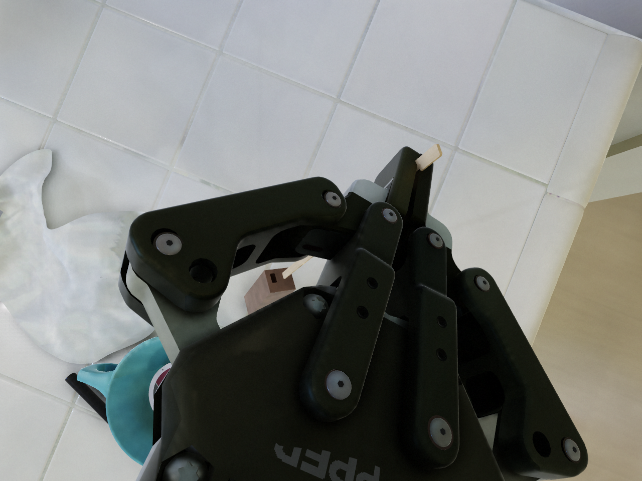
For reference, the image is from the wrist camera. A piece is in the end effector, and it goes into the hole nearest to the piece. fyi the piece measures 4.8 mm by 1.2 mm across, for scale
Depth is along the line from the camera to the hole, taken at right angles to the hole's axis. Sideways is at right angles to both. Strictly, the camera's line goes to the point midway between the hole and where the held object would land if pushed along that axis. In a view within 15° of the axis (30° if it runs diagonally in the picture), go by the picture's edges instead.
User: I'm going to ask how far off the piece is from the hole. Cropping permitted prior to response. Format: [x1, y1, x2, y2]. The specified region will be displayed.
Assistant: [210, 210, 310, 310]
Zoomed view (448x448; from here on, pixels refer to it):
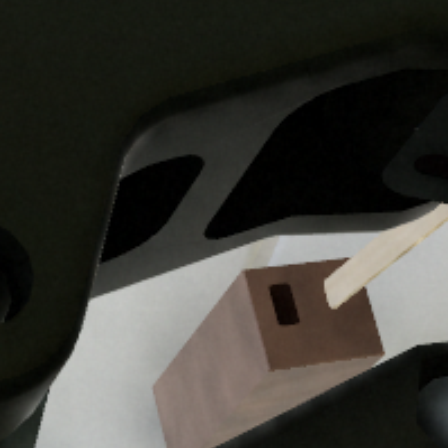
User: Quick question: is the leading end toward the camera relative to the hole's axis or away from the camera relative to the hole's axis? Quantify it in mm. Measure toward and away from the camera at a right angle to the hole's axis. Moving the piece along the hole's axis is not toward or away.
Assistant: toward, 0.4 mm
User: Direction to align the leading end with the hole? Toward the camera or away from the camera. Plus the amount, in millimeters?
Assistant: away, 0.4 mm
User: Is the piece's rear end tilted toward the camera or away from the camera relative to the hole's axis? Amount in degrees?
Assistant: toward, 10.0°
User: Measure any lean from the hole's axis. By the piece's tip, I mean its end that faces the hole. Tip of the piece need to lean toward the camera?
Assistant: Yes
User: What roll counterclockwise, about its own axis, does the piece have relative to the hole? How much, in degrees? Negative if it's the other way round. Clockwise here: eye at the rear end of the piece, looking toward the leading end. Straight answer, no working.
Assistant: 1.6
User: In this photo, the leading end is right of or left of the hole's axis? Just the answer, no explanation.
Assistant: right
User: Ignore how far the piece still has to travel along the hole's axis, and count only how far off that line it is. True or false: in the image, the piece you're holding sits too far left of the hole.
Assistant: False
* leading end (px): [329, 294]
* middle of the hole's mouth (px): [284, 304]
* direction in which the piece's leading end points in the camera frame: [-0.37, 0.31, 0.88]
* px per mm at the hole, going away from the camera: 5.3
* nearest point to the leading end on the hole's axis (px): [309, 274]
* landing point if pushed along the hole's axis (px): [303, 324]
